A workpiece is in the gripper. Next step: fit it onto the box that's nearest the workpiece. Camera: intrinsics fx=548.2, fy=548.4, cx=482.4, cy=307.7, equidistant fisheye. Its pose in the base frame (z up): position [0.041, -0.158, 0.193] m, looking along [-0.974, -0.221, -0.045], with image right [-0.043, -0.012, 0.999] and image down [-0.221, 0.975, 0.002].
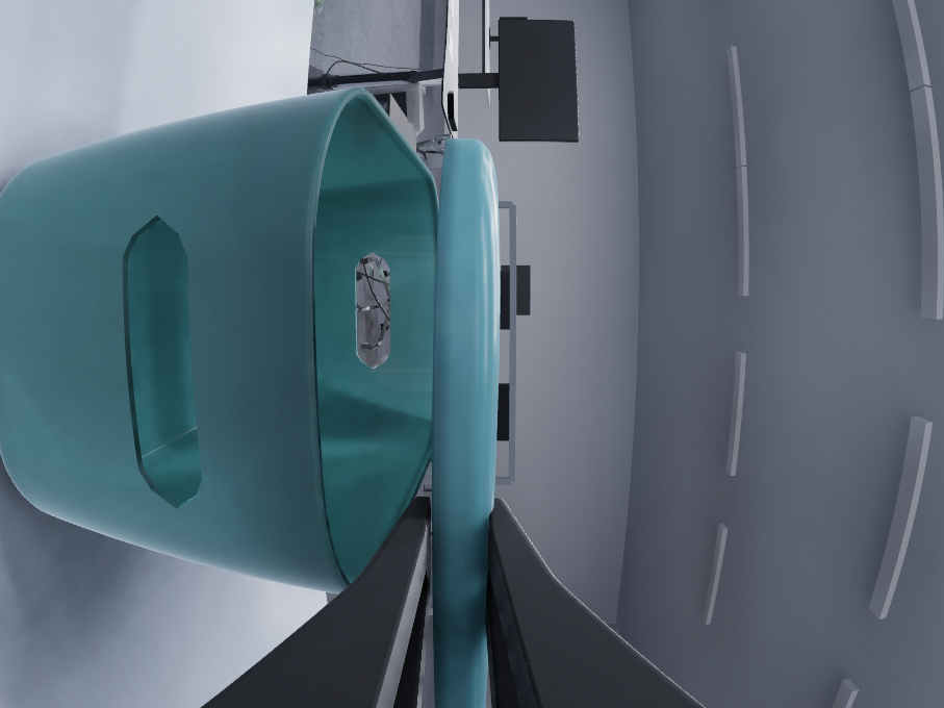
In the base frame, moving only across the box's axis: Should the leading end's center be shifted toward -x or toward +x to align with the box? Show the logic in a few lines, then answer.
Move toward the bottom of the picture ≈ -32.6 mm, along [-0.12, 0.99, 0.00]
Move away from the viewer ≈ 23.4 mm, along [-0.99, -0.12, 0.00]
x: -32.6 × -0.12 + 23.4 × -0.99 = -19.3 mm
=> -x
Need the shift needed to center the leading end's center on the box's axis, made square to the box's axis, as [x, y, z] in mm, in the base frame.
[-19.3, -35.2, 0.0]
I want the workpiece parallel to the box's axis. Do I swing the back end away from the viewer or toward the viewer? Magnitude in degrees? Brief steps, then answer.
If it were straight, the workpiece would be seen about 84° from end-on
It's seen about 89° from end-on
Its back end leans 89 - 84 = 5° away from the viewer, so its leading end points toward the viewer
=> 5° toward
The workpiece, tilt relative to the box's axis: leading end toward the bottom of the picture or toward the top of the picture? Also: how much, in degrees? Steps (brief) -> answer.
Leading end at (447, 404)
10 mm back along its center line: (472, 405)
If it were straight, that would be at (472, 405)
The difference has a component of 0.3 px toward the bottom of the picture
At about 2.46 px/mm, that's 0.3 / 2.46 = 0.1 mm
Its back end leans asin(0.1 / 10) = 1° that way, so its leading end points toward the top of the picture
=> 1° up
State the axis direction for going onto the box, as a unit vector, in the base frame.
[0.00, 0.00, -1.00]
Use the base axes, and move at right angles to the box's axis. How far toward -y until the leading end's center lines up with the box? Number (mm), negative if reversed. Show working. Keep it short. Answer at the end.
Move toward the bottom of the picture ≈ -32.6 mm, along [-0.12, 0.99, 0.00]
Move away from the viewer ≈ 23.4 mm, along [-0.99, -0.12, 0.00]
y: -32.6 × 0.99 + 23.4 × -0.12 = -35.1 mm
=> 35.1
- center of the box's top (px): (409, 328)
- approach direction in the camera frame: [-1.00, 0.00, 0.04]
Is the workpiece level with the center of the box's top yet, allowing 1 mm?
no
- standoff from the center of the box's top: 20.5 mm
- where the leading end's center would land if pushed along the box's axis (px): (398, 403)
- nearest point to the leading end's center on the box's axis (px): (453, 328)
